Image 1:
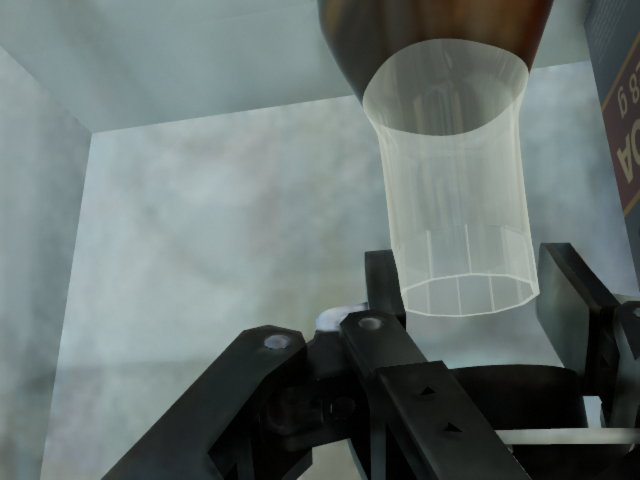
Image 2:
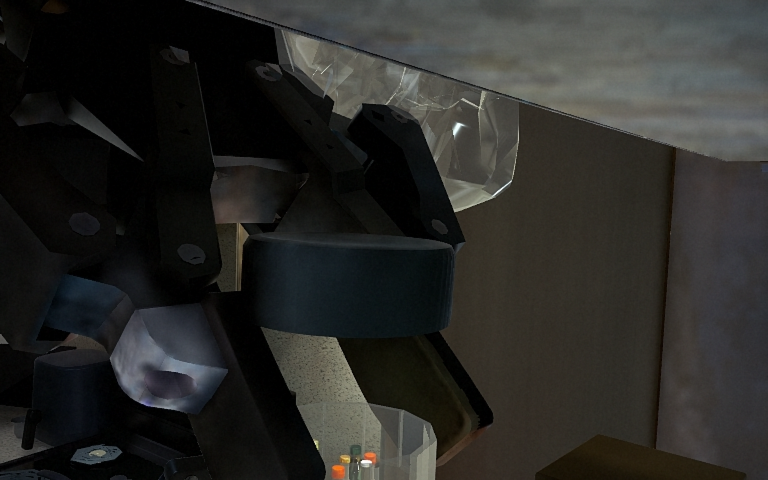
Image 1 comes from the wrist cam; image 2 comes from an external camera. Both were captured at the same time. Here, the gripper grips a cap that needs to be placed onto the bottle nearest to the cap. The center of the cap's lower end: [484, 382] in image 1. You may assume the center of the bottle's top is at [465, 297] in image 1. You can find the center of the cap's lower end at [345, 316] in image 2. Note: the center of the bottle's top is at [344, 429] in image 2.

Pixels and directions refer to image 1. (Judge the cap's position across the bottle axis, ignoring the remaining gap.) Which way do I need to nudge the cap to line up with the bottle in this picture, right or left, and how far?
Left, 2.5 mm
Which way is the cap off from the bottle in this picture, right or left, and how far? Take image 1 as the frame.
Right, 2.5 mm
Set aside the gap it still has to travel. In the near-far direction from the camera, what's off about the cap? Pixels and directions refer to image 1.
It's too near the camera.
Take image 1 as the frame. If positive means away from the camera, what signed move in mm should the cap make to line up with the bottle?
+2.7 mm
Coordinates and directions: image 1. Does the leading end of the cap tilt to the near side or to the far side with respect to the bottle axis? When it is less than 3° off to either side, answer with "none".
none
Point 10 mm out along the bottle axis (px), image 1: [469, 337]
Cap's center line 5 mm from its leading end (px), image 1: [487, 404]
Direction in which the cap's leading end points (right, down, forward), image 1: [-0.02, -0.93, 0.38]
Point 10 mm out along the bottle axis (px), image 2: [346, 378]
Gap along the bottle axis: 21.4 mm
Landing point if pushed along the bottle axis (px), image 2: [341, 422]
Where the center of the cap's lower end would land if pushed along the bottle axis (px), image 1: [475, 293]
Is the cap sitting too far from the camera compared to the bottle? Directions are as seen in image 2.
Yes
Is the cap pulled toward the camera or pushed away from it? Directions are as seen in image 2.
pushed
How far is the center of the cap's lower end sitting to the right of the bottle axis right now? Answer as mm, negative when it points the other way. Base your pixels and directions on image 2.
-0.6
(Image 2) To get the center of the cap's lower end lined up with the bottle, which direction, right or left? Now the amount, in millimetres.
Right, 0.6 mm
